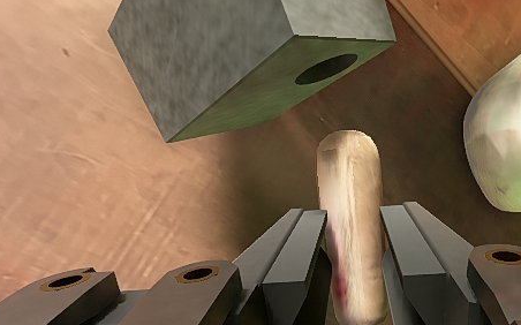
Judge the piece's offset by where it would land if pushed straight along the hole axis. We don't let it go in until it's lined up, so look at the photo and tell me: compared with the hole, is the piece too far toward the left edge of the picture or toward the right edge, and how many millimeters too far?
Toward the left edge, 1.3 mm

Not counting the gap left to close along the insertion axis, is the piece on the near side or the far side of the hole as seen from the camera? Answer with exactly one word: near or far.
near

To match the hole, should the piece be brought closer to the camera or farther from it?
Farther

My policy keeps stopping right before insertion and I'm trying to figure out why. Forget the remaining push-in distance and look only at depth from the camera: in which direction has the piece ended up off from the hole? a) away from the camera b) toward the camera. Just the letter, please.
b

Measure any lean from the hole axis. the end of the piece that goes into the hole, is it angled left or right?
right

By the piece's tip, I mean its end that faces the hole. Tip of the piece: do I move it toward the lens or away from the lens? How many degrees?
Toward the lens, 5°

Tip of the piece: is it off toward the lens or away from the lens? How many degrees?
Away from the lens, 5°

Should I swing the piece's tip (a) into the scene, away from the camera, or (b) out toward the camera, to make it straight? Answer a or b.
b
